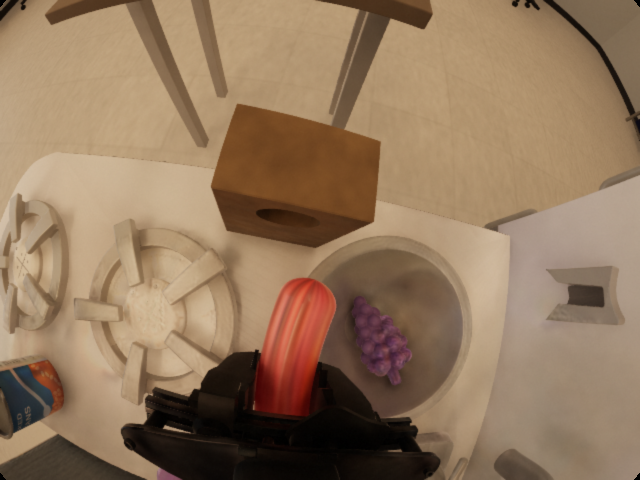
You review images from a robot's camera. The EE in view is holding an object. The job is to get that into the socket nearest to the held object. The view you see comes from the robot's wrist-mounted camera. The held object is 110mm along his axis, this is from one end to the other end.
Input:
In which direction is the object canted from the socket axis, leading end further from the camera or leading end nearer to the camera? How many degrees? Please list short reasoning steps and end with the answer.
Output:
Leading end at (308, 277)
50 mm back along its center line: (293, 382)
If it were straight, that would be at (292, 385)
The difference has a component of 3.0 px further from the camera
At about 0.74 px/mm, that's 3.0 / 0.74 = 4.1 mm
Its back end leans asin(4.1 / 50) = 5° that way, so its leading end points nearer to the camera
Answer: Nearer, 5 degrees
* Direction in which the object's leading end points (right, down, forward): [0.14, -0.99, 0.10]
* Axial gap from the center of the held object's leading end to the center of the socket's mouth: 26.1 mm
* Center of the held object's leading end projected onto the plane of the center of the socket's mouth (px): (317, 220)
